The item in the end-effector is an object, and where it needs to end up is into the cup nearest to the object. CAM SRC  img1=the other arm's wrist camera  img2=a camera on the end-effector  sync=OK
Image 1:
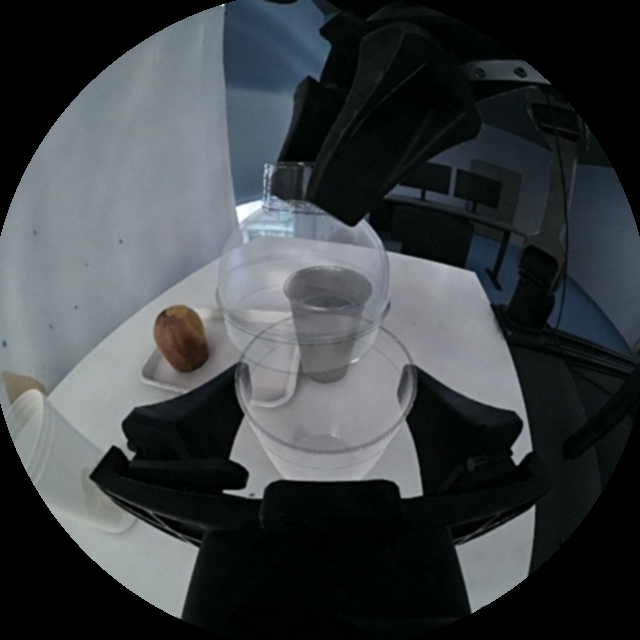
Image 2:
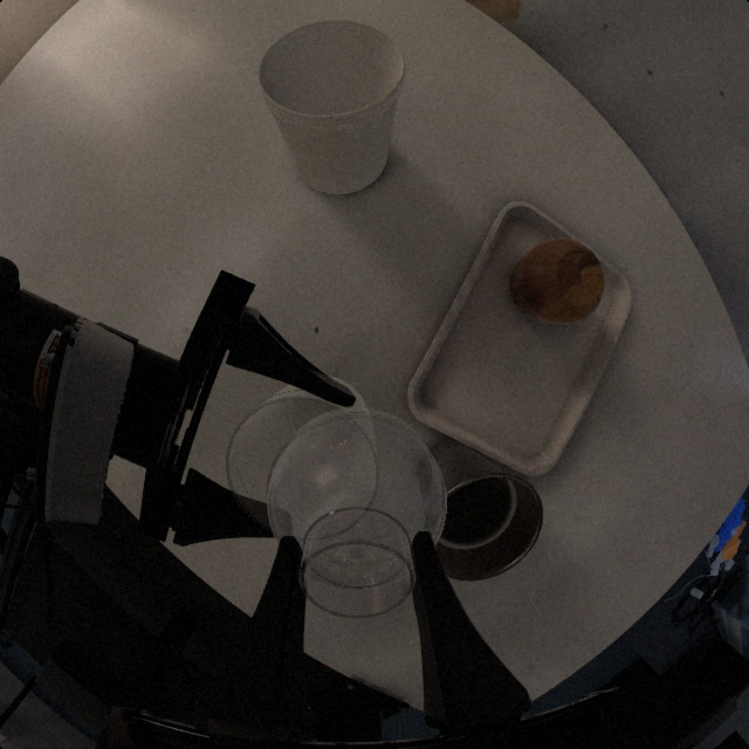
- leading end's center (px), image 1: (301, 317)
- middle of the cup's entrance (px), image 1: (326, 365)
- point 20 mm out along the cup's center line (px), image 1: (327, 332)
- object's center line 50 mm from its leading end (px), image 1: (308, 223)
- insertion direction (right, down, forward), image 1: [0.00, 0.79, 0.61]
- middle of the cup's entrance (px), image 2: (300, 474)
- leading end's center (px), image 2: (357, 479)
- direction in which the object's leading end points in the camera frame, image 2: [-0.04, -0.21, 0.98]
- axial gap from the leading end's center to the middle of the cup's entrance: 6.7 mm
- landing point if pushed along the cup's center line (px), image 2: (357, 474)
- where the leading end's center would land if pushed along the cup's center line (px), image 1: (302, 327)

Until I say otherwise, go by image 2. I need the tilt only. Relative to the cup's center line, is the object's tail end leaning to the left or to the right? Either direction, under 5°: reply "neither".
neither

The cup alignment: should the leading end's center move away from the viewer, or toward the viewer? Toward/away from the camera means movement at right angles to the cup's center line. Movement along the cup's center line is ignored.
away

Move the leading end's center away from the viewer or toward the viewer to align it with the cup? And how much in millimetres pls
away, 7.3 mm

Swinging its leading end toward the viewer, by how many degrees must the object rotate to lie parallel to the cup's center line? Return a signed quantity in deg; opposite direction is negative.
-5.5

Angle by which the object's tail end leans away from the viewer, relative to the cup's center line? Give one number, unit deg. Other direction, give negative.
5.5

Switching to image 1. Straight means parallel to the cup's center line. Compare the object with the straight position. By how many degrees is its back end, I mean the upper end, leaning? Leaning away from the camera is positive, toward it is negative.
+2.5°
